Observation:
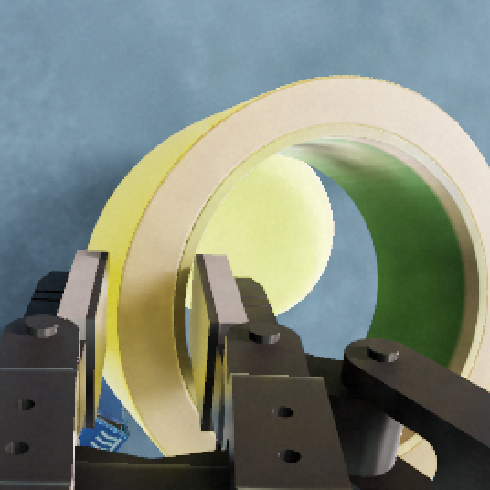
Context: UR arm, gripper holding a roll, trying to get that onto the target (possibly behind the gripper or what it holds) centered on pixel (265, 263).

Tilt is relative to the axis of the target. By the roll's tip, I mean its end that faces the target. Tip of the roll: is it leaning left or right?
Left.
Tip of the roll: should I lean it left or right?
Right.
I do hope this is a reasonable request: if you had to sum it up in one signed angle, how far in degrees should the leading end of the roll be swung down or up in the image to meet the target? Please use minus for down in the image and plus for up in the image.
+18°
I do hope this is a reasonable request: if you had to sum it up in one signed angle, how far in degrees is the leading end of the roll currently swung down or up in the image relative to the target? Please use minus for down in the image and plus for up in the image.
-18°
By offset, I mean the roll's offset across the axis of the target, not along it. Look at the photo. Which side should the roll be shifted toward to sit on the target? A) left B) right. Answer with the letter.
B
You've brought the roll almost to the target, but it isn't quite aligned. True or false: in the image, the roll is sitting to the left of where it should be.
True
